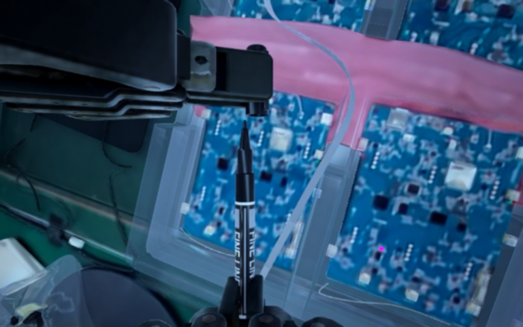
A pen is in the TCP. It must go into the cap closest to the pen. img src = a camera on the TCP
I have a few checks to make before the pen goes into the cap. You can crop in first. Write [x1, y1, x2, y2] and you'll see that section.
[190, 90, 290, 190]
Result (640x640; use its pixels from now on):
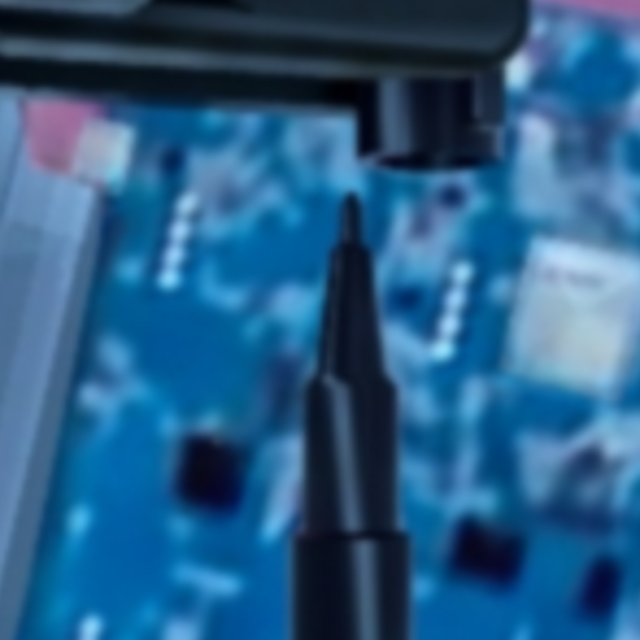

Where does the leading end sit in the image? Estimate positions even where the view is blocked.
(351, 191)

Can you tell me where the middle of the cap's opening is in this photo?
(428, 160)

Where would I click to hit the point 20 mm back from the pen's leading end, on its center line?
(350, 451)

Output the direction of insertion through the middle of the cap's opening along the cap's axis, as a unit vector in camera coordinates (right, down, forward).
[0.01, -1.00, -0.01]

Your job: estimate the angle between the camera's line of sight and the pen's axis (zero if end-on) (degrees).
83.8

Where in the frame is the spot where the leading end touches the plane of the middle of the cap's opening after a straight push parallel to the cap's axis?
(351, 169)

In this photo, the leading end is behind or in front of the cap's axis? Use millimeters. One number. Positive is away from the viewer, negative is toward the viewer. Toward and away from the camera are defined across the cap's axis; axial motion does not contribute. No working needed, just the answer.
4.7

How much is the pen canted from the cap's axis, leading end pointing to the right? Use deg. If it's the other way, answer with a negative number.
-0.4

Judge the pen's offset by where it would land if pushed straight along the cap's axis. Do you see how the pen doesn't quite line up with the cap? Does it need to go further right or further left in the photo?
It needs to go further right.

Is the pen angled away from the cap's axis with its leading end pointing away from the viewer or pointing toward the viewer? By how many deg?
1.7° toward

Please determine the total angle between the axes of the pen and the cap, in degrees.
1.8
